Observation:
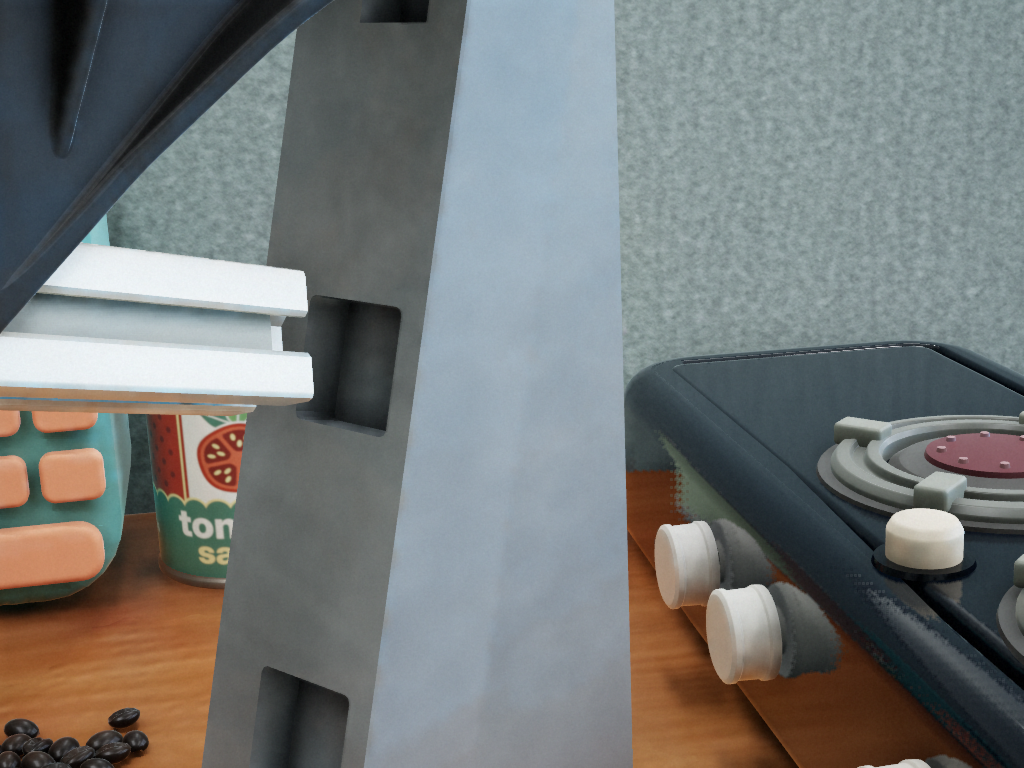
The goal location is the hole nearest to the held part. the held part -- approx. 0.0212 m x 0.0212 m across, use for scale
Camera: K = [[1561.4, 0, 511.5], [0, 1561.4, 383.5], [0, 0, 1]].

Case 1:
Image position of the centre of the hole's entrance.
[347, 364]
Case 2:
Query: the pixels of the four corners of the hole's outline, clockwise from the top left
[311, 293], [402, 307], [384, 438], [294, 418]
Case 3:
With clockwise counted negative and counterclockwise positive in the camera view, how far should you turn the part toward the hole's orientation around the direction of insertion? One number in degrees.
-16°
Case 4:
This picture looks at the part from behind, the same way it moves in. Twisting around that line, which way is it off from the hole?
Counterclockwise.
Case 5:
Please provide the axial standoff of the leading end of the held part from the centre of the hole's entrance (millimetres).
24.4
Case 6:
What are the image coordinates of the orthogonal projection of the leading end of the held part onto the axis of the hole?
[242, 356]
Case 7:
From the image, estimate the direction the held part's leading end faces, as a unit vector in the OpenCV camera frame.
[0.62, 0.04, 0.78]
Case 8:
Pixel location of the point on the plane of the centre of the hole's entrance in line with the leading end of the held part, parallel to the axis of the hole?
[368, 353]
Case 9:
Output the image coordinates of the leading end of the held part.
[264, 344]
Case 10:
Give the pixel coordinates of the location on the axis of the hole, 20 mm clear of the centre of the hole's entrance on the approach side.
[262, 358]
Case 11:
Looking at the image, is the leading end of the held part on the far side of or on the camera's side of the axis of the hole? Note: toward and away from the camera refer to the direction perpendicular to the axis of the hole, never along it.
Camera's side
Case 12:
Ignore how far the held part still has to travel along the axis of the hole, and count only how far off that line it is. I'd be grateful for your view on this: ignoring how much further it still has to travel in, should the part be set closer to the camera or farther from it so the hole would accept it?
farther
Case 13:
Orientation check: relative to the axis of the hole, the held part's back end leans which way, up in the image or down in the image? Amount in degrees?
0°
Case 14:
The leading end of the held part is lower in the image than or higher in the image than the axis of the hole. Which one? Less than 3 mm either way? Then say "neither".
neither
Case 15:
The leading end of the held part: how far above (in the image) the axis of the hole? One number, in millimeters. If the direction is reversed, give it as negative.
2.3
